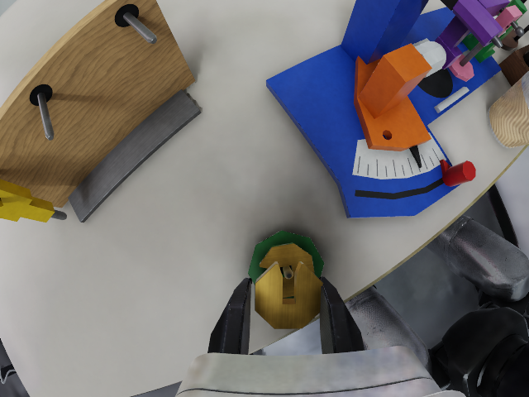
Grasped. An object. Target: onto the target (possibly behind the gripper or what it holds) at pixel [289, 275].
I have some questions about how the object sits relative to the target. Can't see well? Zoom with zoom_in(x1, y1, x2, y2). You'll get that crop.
zoom_in(230, 260, 330, 360)
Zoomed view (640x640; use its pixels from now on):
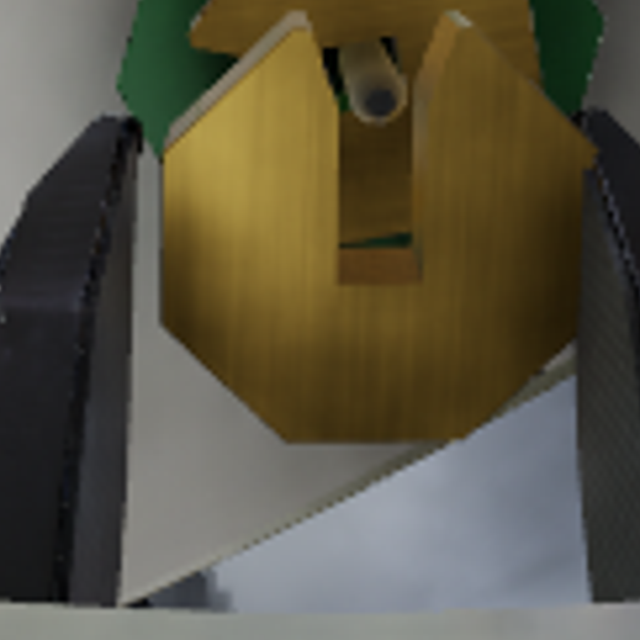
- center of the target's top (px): (379, 101)
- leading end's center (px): (371, 208)
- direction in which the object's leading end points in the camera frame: [0.03, 0.13, 0.99]
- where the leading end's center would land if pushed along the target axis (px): (365, 185)

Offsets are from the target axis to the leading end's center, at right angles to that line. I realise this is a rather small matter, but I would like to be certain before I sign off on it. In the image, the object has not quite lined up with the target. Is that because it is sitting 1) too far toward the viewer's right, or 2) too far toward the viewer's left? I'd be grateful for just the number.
2

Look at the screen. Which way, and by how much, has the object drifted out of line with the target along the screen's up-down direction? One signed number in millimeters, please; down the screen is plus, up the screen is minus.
+8 mm

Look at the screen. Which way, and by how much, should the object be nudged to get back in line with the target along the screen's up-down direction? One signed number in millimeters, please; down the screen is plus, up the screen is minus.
-8 mm

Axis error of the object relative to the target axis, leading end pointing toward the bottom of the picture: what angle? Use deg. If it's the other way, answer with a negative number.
0
